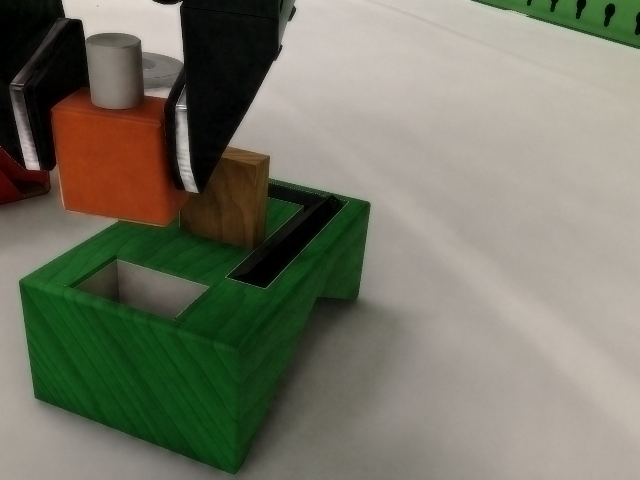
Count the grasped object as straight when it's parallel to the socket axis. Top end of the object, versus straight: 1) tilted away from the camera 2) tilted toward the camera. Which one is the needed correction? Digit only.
1
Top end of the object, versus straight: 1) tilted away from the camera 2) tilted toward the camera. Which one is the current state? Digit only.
2
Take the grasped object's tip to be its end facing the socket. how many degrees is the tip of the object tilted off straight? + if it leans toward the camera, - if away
-4°
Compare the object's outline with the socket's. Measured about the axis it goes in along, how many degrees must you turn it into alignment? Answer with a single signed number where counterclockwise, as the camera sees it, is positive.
-12 degrees
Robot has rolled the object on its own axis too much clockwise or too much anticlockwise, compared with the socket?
anticlockwise
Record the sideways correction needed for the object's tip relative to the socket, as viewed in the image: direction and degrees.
Left, 2°
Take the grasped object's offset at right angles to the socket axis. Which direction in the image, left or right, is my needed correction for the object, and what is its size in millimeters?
Right, 2 mm
